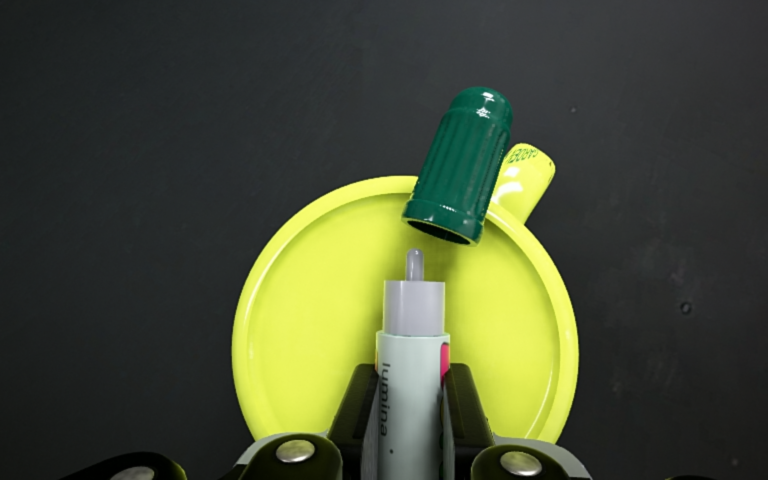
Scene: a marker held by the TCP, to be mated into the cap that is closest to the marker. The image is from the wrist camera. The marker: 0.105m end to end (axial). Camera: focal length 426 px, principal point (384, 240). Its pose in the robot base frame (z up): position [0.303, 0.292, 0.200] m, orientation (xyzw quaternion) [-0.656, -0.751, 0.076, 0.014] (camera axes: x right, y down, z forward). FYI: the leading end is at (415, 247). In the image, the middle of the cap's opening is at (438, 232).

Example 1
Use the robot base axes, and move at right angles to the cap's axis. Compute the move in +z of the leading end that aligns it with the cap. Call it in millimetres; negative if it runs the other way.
0.5
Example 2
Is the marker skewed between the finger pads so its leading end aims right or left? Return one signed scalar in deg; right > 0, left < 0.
0
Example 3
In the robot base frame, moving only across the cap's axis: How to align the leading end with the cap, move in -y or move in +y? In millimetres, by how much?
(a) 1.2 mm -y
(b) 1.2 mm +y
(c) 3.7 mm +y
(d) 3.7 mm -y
c
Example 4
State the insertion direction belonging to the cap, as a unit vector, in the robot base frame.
[-0.98, 0.21, 0.00]
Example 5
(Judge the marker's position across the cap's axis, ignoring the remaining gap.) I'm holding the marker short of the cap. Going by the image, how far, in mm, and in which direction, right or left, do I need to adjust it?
3.7 mm, right
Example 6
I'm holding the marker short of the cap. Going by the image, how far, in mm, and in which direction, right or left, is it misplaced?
3.7 mm, left
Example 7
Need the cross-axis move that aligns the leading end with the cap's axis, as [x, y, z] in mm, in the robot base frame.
[0.8, 3.7, 0.5]
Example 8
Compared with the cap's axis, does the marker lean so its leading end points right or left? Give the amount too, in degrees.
left, 19°
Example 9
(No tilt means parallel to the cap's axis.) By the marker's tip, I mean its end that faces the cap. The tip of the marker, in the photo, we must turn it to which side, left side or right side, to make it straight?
right
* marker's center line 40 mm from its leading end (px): (412, 433)
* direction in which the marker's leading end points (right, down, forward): [0.02, -0.99, 0.11]
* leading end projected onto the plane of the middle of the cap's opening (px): (422, 227)
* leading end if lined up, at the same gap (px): (431, 253)
